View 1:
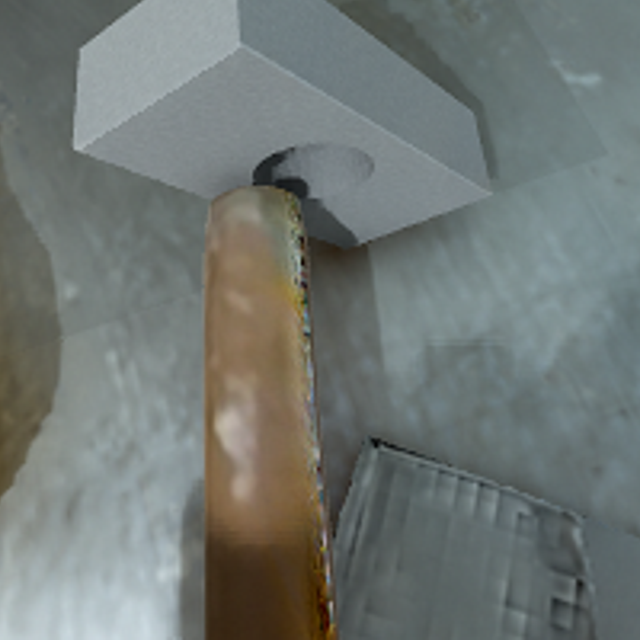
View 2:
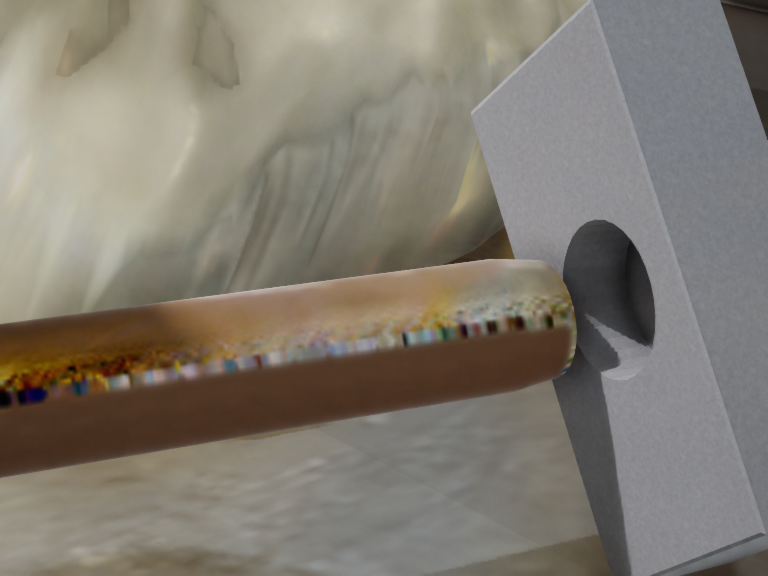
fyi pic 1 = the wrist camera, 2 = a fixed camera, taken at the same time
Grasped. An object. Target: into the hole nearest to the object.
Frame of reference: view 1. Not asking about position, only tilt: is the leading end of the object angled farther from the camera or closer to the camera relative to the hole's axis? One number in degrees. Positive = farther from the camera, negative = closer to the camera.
1

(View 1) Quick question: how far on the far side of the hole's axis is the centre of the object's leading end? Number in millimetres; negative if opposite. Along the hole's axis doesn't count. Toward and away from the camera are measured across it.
10.3

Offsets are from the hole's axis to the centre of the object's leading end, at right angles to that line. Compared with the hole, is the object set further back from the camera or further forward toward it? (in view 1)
Further back
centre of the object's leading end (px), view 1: (254, 200)
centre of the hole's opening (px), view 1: (313, 173)
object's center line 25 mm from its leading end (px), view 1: (258, 286)
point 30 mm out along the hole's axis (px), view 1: (325, 282)
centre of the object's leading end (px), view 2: (551, 319)
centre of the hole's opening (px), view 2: (607, 301)
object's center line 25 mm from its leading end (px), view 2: (444, 336)
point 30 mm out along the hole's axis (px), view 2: (474, 325)
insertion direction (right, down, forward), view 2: [0.89, -0.15, 0.44]
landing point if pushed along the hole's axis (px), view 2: (558, 318)
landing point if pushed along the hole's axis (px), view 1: (253, 195)

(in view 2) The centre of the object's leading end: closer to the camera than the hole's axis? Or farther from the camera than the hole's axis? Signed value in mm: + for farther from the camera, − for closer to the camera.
19.5

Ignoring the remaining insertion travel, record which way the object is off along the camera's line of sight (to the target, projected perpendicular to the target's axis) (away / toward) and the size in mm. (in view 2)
Away, 19.5 mm
